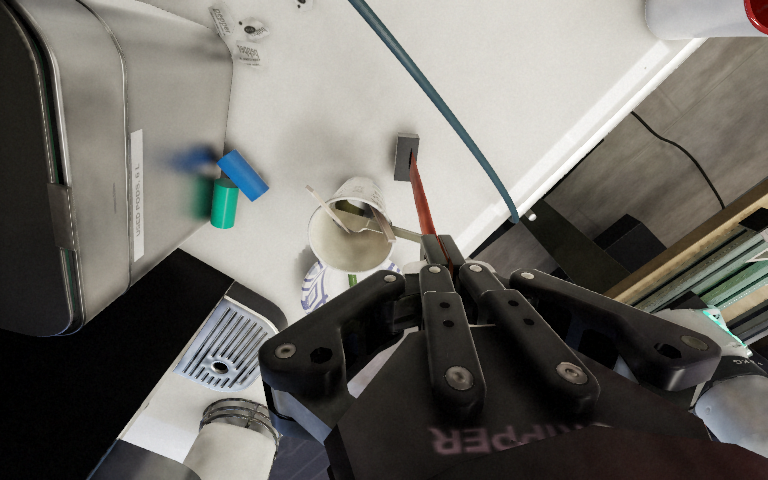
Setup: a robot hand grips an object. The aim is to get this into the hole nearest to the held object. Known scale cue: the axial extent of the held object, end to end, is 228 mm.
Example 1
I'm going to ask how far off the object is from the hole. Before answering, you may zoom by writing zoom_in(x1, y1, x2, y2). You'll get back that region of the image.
zoom_in(360, 120, 460, 220)
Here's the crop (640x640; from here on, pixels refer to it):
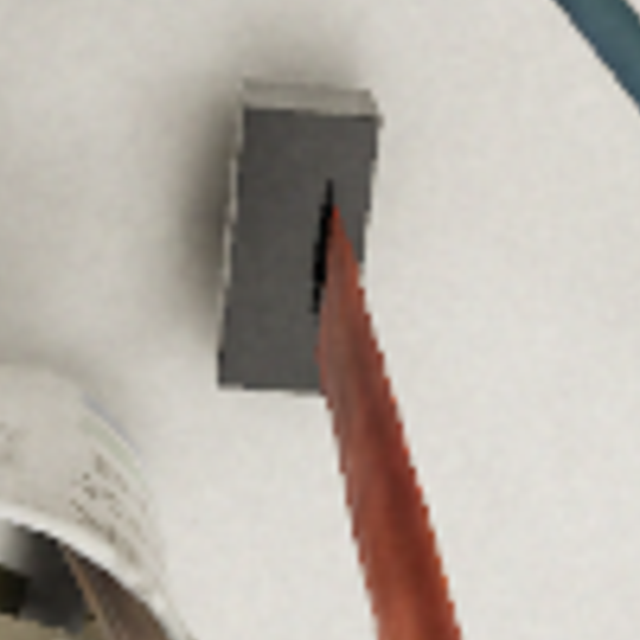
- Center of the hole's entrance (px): [323, 253]
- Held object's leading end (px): [326, 280]
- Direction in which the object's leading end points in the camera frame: [0.01, -0.46, 0.89]
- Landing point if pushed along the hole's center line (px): [319, 246]
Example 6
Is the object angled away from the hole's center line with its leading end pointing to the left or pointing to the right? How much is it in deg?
0.5 deg left
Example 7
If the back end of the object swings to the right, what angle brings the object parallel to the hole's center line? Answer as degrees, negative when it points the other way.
-0.5
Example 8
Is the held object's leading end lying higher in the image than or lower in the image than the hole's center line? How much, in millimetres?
1.3 mm higher
